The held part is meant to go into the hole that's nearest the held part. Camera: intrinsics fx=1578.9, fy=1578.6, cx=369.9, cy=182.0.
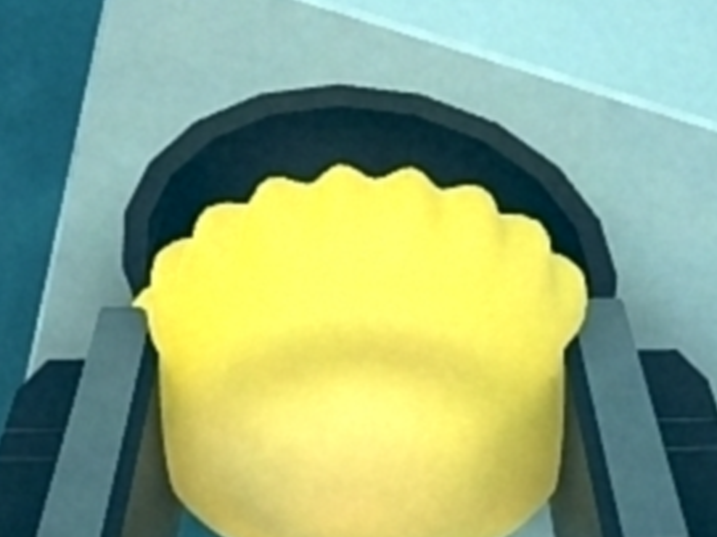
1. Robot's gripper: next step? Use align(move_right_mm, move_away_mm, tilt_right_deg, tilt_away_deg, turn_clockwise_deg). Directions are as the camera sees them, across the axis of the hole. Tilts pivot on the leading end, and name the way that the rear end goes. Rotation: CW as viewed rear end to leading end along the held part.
align(-0.6, 2.1, -7, 1, 0)
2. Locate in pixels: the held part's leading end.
(364, 323)
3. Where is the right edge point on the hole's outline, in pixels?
(586, 327)
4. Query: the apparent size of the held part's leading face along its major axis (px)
436
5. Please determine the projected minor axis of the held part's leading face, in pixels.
308
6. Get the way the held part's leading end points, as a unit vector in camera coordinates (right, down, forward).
[0.00, -0.64, 0.76]
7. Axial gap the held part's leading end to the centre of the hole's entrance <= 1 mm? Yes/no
no
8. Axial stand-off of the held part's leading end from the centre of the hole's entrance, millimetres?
7.6 mm
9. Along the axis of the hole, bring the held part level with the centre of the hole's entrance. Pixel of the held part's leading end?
(373, 272)
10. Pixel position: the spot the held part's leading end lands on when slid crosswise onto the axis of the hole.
(355, 336)
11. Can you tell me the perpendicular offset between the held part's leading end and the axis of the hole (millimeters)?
2.2
